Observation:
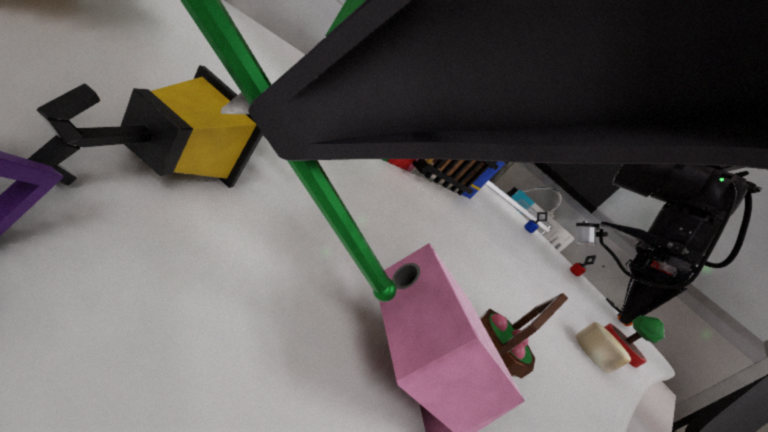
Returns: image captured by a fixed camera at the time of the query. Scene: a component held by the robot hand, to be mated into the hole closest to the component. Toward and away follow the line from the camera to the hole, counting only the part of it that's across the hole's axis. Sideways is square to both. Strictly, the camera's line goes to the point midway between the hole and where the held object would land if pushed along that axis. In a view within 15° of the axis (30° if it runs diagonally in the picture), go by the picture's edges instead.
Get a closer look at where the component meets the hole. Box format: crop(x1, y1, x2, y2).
crop(270, 180, 470, 380)
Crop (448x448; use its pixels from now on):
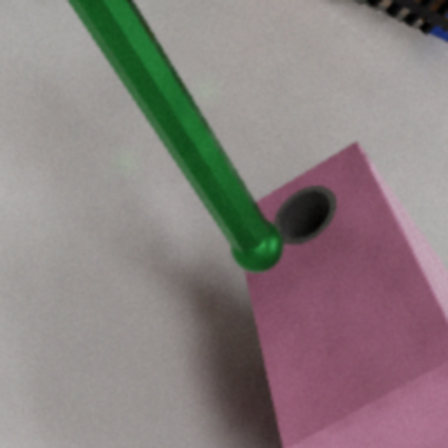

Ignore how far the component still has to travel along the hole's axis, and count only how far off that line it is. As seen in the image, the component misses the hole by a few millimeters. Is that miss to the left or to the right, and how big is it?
To the left, 6 mm

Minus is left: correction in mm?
6 mm

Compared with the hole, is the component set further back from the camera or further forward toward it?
Further forward

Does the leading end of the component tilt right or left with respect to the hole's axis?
Left

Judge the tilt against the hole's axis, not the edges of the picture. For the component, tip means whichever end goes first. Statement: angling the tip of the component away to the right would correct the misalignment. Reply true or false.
true
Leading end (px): [267, 261]
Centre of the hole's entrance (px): [304, 214]
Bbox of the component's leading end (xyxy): [245, 242, 289, 281]
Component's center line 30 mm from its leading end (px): [121, 32]
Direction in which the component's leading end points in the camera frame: [0.40, 0.75, 0.53]
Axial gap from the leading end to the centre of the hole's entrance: 3 mm
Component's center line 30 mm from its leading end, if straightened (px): [78, 55]
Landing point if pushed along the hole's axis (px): [281, 277]
